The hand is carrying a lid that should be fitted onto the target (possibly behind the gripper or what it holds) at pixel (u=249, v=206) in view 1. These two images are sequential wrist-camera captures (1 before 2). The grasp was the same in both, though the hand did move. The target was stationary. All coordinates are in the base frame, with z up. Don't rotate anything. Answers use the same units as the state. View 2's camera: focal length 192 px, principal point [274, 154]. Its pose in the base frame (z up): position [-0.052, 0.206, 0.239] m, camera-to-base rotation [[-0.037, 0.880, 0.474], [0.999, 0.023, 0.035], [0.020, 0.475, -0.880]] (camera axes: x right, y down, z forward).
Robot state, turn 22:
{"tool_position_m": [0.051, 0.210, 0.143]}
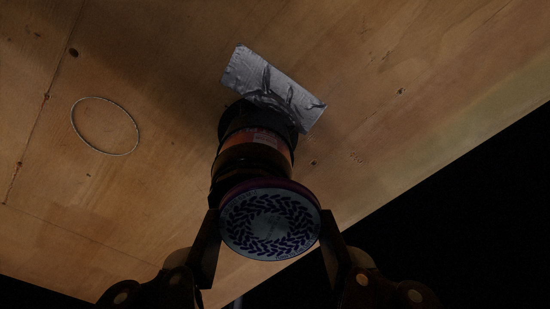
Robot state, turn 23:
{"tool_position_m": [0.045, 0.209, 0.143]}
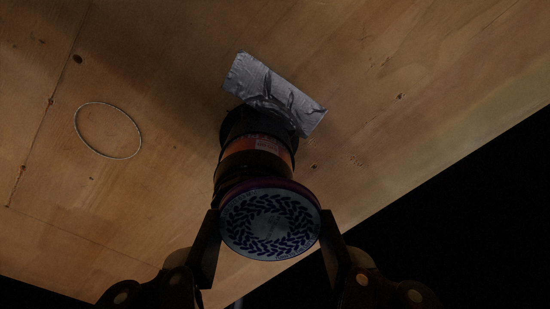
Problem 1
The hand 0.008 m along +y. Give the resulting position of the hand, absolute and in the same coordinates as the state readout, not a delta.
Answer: [0.045, 0.217, 0.143]

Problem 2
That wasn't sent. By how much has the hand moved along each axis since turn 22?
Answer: [-0.006, -0.001, 0.000]
